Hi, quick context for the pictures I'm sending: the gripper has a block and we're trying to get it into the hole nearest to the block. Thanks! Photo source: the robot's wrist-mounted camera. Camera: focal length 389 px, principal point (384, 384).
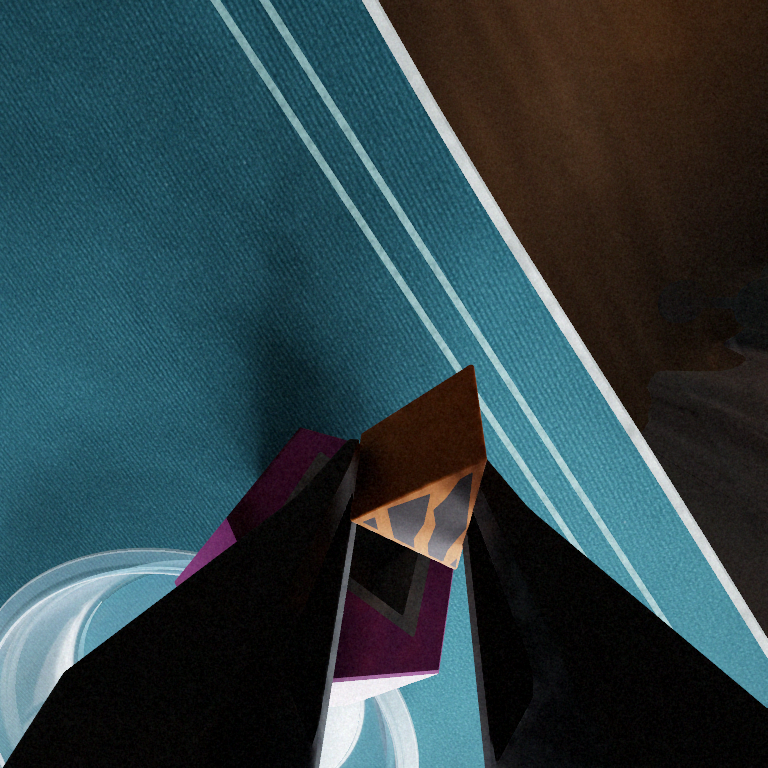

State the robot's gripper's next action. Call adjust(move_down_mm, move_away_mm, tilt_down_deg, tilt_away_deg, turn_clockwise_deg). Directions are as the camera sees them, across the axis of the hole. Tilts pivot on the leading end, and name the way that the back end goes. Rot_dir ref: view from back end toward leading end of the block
adjust(-0.1, -4.1, -10, -2, 20)
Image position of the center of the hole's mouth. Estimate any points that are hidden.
(362, 535)
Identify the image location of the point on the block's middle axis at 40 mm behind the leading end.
(525, 450)
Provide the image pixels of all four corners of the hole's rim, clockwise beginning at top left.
(327, 466), (421, 538), (403, 616), (287, 530)
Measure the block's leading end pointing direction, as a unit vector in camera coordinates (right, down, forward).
[-0.69, 0.48, 0.55]
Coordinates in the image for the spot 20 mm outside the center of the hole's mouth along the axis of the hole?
(399, 506)
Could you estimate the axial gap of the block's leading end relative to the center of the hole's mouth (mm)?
19.9 mm
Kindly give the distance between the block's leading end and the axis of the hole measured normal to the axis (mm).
4.1 mm
